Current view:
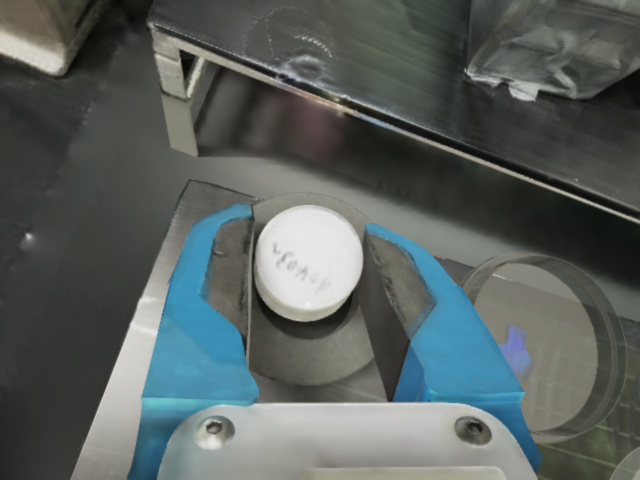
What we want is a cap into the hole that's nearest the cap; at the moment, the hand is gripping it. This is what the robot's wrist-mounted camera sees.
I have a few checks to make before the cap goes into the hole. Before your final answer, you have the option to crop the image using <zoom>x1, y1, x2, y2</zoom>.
<zoom>180, 160, 430, 410</zoom>
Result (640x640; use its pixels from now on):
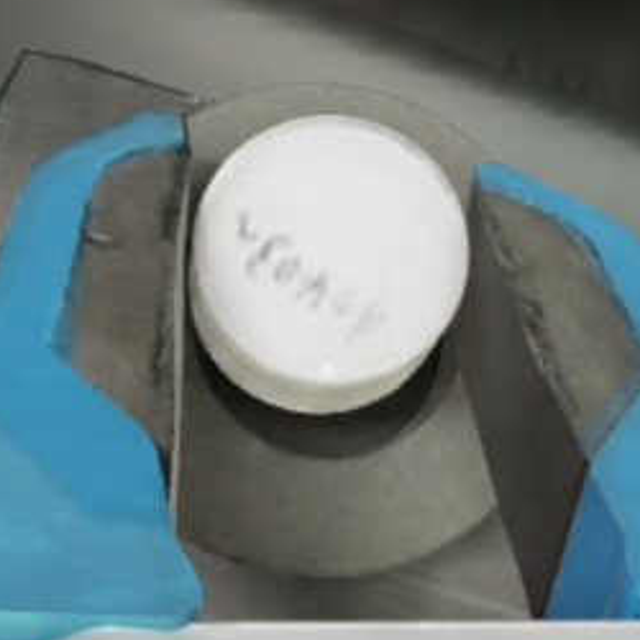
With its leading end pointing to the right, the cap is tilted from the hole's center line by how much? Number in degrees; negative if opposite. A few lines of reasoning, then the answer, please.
Leading end at [319, 282]
20 mm back along its center line: [330, 252]
If it were straight, that would be at [346, 255]
The difference has a component of 16.0 px to the left
At about 6.95 px/mm, that's 16.0 / 6.95 = 2.3 mm
Its back end leans asin(2.3 / 20) = 7° that way, so its leading end points to the right
So: 7
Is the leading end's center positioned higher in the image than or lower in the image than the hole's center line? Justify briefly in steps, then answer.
Leading end at [319, 282], hole at [332, 316]
Gap along the axis ≈ 8.8 mm
Pushed straight in, it lands at [309, 292]
Its miss has a component of 22.6 px toward the top of the picture
Scale that way ≈ 6.04 px/mm
Offset = 22.6 / 6.04 = 3.7 mm
So: higher
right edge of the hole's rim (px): [466, 321]
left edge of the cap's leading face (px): [188, 280]
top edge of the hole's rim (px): [333, 180]
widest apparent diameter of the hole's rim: 281 px
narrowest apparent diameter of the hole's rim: 271 px
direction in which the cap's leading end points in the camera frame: [-0.10, 0.28, 0.96]
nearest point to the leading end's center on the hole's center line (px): [343, 307]
